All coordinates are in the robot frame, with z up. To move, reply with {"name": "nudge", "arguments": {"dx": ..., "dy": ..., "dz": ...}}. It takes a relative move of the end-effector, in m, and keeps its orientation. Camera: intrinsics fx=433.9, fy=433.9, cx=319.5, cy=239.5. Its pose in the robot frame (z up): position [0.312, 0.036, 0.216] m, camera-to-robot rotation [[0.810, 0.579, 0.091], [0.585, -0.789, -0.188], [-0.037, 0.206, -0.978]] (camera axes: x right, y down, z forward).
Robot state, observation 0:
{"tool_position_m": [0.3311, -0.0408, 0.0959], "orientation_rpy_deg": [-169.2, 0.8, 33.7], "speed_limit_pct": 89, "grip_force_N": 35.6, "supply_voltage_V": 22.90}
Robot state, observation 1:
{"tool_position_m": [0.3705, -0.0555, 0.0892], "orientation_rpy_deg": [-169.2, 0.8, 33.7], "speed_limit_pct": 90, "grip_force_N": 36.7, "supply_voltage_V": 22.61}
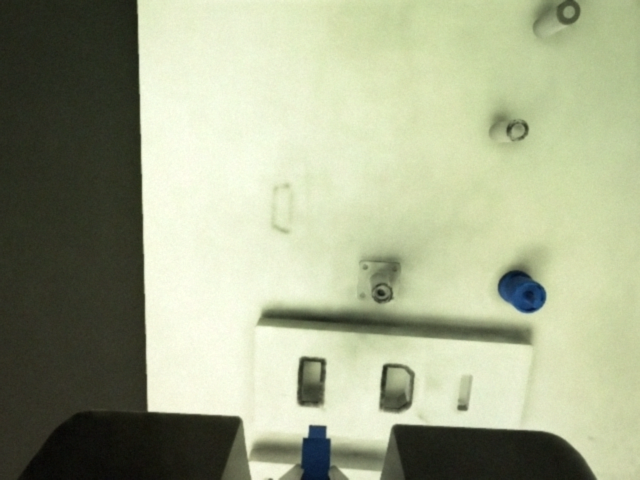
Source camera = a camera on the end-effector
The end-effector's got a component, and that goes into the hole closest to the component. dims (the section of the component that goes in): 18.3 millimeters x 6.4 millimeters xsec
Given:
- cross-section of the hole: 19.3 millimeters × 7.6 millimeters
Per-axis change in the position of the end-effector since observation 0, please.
[0.0394, -0.0147, -0.0067]

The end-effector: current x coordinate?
0.3705 m

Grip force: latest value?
36.7 N
